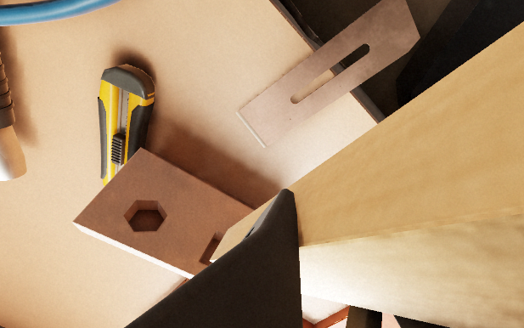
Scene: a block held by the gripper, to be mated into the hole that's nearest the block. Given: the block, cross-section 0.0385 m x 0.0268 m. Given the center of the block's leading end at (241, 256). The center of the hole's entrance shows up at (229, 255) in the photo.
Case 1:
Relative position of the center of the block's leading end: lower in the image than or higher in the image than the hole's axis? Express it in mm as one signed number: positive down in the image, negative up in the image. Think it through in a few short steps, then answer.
Leading end at (241, 256), hole at (229, 255)
Gap along the axis ≈ 48.1 mm
Pushed straight in, it lands at (228, 263)
Its miss has a component of 8.0 px down in the image
Scale that way ≈ 1.11 px/mm
Offset = 8.0 / 1.11 = 7.2 mm
Answer: 7.2

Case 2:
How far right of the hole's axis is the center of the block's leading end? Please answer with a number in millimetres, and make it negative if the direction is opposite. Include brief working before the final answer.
Leading end at (241, 256), hole at (229, 255)
Gap along the axis ≈ 48.1 mm
Pushed straight in, it lands at (228, 263)
Its miss has a component of 0.4 px left
Scale that way ≈ 1.11 px/mm
Offset = 0.4 / 1.11 = 0.4 mm
Answer: -0.4

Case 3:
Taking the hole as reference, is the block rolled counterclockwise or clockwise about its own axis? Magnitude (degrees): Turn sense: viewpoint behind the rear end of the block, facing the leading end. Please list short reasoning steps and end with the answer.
Across its leading end, its midline runs from (232, 272) to (250, 240)
Matched to the hole, that would run from (233, 272) to (249, 240)
So it's rolled about 1° clockwise
Answer: clockwise, 1°

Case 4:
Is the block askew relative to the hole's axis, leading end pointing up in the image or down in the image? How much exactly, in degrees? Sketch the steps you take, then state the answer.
Leading end at (241, 256)
50 mm back along its center line: (259, 253)
If it were straight, that would be at (262, 244)
The difference has a component of 9.6 px down in the image
At about 1.65 px/mm, that's 9.6 / 1.65 = 5.8 mm
Its rear end leans asin(5.8 / 50) = 7° that way, so its leading end points up in the image
Answer: up, 7°

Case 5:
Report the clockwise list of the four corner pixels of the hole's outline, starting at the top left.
(216, 230), (257, 250), (242, 282), (198, 261)

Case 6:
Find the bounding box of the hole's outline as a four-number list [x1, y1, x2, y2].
[198, 230, 257, 282]

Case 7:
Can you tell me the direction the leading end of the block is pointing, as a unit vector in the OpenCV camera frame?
[-0.45, 0.22, 0.87]

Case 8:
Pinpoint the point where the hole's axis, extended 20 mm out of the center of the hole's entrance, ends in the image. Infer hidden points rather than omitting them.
(234, 252)
